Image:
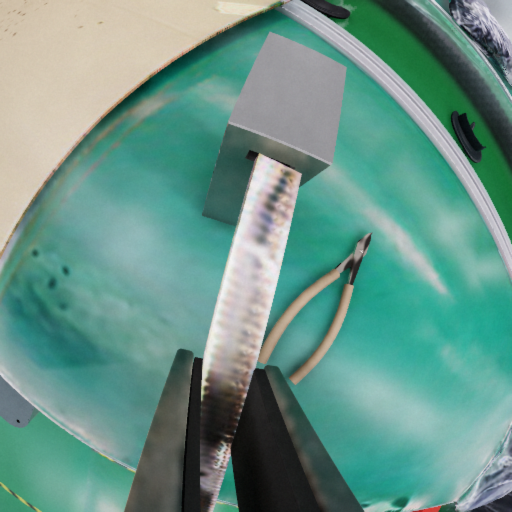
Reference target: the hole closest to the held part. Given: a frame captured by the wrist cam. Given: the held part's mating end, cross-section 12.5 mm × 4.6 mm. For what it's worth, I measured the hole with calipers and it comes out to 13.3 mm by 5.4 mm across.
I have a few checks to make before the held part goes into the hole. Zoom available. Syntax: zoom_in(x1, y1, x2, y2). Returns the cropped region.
zoom_in(120, 60, 390, 330)
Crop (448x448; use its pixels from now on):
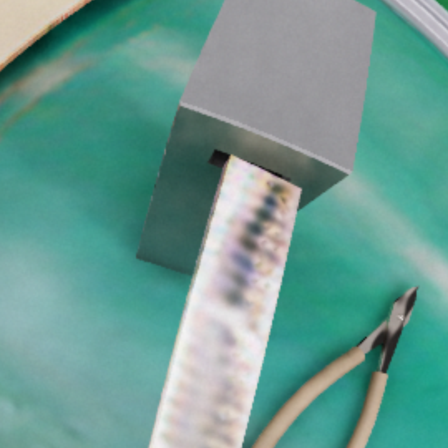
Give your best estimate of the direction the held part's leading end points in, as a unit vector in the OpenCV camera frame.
[0.25, -0.97, 0.05]
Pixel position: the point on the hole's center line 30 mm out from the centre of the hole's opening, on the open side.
(198, 346)
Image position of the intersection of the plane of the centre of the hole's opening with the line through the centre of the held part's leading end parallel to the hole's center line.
(265, 164)
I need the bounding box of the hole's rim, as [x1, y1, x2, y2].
[207, 149, 291, 190]
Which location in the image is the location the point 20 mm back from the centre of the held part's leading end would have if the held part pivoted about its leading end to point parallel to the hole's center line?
(230, 292)
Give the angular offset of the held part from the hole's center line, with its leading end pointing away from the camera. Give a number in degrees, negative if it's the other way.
-4
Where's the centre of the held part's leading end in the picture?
(263, 172)
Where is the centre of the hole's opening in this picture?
(249, 170)
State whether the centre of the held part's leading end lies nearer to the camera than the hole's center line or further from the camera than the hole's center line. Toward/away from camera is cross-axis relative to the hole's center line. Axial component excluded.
nearer
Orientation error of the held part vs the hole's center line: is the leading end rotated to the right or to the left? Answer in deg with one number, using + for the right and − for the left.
-1
